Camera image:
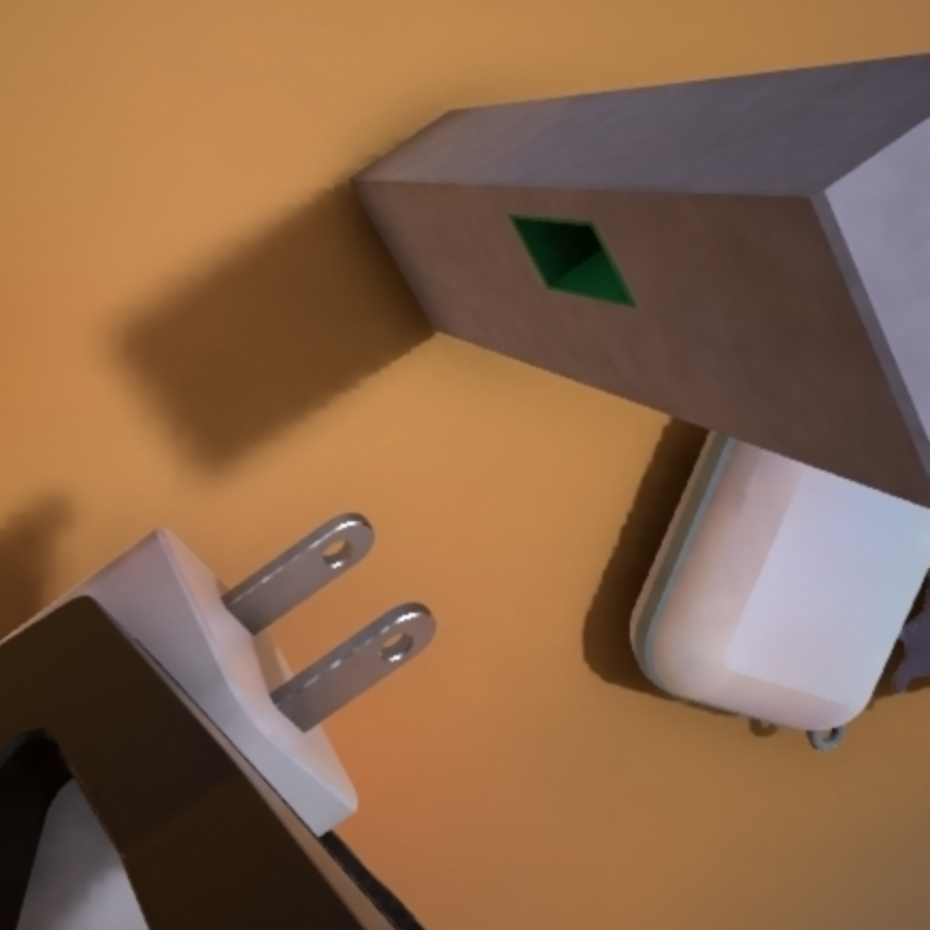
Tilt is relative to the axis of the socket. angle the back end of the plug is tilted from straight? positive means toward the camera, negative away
-7°
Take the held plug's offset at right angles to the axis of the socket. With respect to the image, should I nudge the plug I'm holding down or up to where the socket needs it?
up
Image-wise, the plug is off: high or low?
Low
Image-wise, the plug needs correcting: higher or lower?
Higher
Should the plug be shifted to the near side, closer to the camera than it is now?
No
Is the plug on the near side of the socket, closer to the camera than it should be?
Yes
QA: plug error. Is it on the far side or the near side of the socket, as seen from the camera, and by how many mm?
Near side, 7 mm
